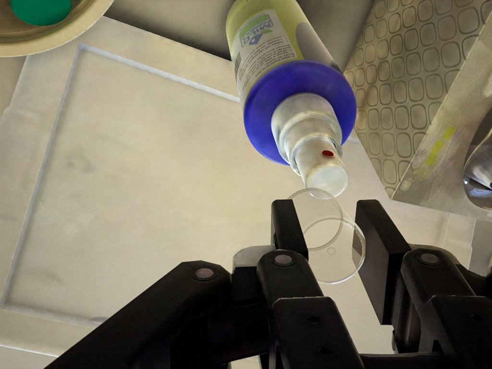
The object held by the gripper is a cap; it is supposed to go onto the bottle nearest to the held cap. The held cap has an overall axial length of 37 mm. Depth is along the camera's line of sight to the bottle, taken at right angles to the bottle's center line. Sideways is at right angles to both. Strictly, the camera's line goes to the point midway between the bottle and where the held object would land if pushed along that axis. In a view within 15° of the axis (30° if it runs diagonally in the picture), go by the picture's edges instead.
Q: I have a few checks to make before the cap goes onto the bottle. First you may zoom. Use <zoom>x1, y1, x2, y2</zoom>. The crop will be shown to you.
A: <zoom>160, 100, 420, 360</zoom>
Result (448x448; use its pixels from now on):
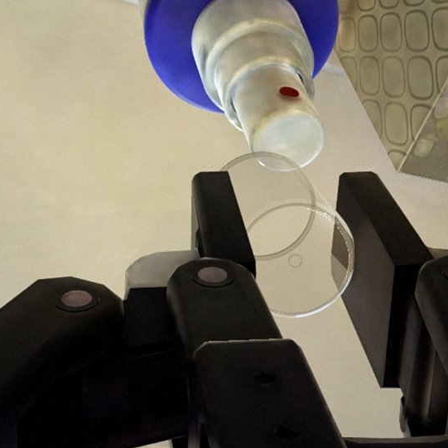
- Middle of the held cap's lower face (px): (260,206)
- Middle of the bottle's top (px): (288,142)
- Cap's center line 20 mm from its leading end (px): (277,233)
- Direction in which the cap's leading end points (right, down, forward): [-0.04, -0.19, 0.98]

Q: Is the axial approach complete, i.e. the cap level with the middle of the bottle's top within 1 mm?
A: No
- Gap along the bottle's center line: 9 mm
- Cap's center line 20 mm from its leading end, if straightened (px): (280,269)
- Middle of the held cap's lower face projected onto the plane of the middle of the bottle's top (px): (252,180)

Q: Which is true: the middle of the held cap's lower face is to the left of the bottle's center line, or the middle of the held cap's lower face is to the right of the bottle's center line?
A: Left

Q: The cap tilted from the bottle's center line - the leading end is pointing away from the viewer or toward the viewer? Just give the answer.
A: Away

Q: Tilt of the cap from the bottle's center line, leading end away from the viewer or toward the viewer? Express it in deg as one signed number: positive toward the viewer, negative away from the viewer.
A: -22

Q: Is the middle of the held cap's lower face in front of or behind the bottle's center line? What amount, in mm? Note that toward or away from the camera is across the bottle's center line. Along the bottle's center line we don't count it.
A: 6 mm behind

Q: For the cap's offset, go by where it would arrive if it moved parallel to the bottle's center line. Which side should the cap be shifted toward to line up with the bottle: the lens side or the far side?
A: the lens side
